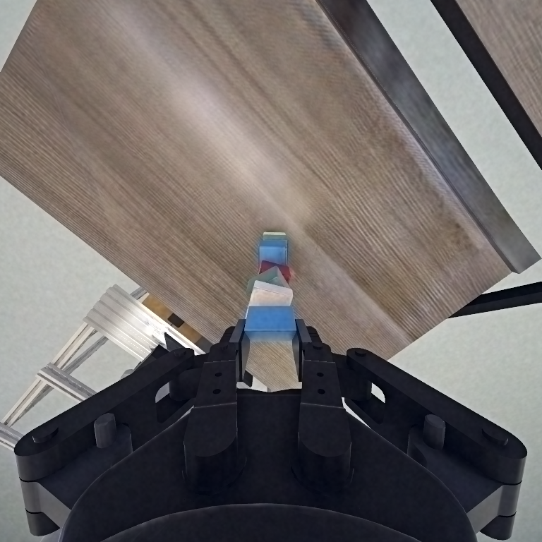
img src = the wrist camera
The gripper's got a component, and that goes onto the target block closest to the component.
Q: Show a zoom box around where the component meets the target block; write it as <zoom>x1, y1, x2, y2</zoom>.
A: <zoom>210, 260, 330, 380</zoom>
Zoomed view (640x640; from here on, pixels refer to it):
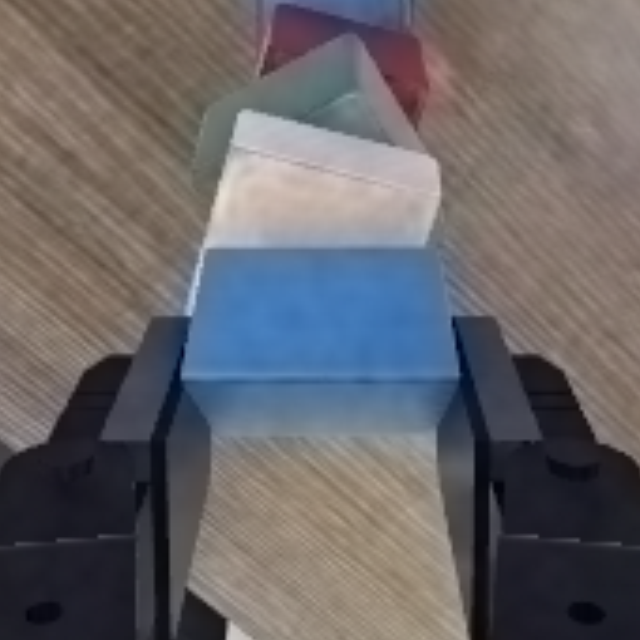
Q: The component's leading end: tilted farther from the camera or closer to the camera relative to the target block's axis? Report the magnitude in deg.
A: closer, 1°
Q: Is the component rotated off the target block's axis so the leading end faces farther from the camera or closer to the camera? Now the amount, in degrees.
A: closer, 1°
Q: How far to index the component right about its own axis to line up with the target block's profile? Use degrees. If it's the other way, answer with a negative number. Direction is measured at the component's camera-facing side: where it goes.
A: 16
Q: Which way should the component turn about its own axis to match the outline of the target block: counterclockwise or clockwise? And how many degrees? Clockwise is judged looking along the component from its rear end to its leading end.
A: clockwise, 16°
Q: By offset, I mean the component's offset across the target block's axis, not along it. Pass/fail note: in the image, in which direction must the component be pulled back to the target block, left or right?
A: Left
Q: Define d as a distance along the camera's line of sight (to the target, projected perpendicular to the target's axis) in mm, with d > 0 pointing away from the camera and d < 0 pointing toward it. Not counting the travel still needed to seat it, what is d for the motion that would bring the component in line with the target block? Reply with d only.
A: -2
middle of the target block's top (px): [311, 260]
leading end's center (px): [323, 338]
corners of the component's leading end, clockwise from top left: [206, 241], [440, 240], [435, 430], [214, 430]
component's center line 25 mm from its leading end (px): [322, 461]
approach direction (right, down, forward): [0.01, -0.32, 0.95]
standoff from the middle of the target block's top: 17 mm
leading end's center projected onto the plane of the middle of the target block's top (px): [325, 274]
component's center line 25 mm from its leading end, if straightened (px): [321, 457]
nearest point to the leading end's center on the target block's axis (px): [308, 323]
